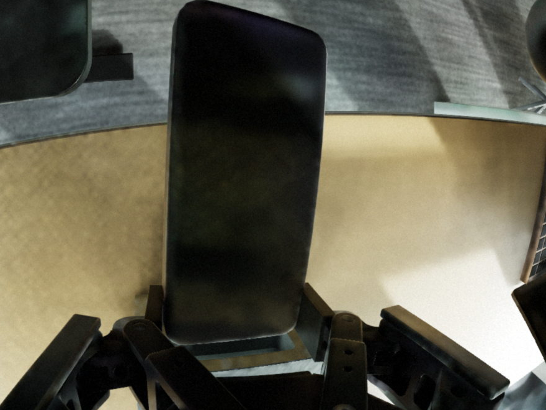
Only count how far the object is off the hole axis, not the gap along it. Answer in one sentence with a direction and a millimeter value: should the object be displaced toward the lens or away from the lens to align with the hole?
It should be displaced 13.0 mm away from the lens.
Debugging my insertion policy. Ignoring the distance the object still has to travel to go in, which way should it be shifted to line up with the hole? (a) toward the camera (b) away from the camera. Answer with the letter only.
b
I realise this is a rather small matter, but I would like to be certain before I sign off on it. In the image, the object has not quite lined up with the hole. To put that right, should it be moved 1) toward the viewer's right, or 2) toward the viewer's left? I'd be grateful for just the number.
1
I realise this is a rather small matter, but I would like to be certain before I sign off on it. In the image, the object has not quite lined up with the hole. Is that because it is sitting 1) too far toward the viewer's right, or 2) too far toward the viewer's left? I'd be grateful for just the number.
2
